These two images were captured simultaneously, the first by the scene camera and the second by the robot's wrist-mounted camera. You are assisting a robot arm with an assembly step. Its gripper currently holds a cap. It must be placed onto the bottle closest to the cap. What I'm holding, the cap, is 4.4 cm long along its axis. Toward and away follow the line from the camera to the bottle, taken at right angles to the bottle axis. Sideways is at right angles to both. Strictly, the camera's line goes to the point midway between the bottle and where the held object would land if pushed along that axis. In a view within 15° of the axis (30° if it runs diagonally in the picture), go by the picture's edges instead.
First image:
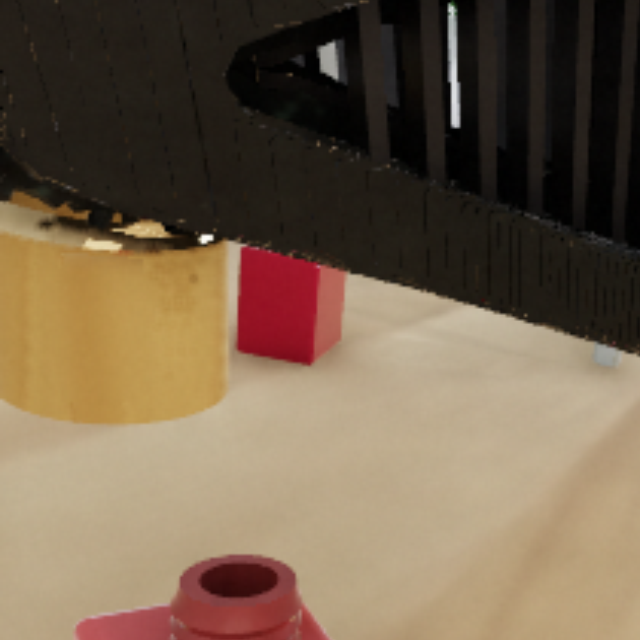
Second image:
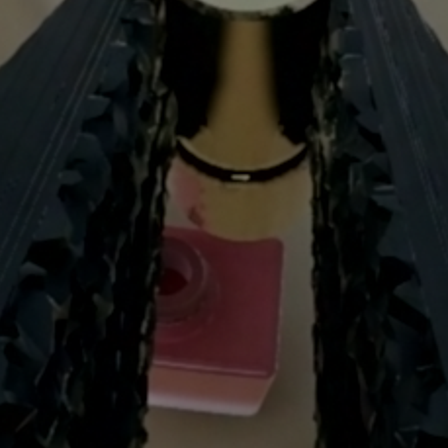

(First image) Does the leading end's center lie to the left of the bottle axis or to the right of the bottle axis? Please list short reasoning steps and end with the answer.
Leading end at (118,381), bottle at (240,579)
Gap along the axis ≈ 17.8 mm
Pushed straight on, it lands at (119,552)
Its miss has a component of 121.2 px to the left
Scale that way ≈ 12.3 px/mm
Offset = 121.2 / 12.3 = 9.9 mm
=> left

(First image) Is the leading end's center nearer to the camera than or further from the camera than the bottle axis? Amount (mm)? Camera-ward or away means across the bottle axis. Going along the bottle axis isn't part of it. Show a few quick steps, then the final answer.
The first image: leading end at (118,381), bottle at (240,579)
The second image: leading end at (243,173), bottle at (164,271)
Let g be the gap along the axis, d the offset away from the first image's camera, and s the offset to the right in the first image
s ≈ -9.9 mm
In the first image it looks 18.1 mm out along the axis: 0.85 g + 0.52 d + 0.03 s = 18.1
In the second image it looks 9.4 mm across the axis (right is positive): 0.92 d - 0.39 s = 9.4
Solving: g = 18.0 mm, d = 6.0 mm
=> further, 6.0 mm

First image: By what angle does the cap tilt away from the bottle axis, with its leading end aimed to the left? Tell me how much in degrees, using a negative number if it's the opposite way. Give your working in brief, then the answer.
Leading end at (118,381)
10 mm back along its center line: (110,275)
If it were straight, that would be at (117,273)
The difference has a component of 5.8 px to the left
At about 14.58 px/mm, that's 5.8 / 14.58 = 0.4 mm
Its tail end leans asin(0.4 / 10) = 2° that way, so its leading end points to the right
=> -2

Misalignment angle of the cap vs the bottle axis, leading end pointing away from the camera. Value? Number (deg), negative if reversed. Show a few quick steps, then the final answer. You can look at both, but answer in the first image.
If it were straight, the cap would be seen about 69° from end-on
It's seen about 65° from end-on
Its tail end leans 69 - 65 = 4° nearer to the camera, so its leading end points further from the camera
=> 4
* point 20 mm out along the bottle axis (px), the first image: (248,390)
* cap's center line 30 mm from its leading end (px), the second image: (244,33)
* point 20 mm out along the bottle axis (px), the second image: (162,222)
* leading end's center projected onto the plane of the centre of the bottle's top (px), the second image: (235,222)

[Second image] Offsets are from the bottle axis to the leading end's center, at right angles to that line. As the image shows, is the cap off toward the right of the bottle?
Yes

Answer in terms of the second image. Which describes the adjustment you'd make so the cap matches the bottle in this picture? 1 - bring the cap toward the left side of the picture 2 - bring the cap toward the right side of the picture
1

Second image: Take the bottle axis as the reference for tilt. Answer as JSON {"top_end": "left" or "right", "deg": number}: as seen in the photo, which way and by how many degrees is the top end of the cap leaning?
{"top_end": "left", "deg": 4}

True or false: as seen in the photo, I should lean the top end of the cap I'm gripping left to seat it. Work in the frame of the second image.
False
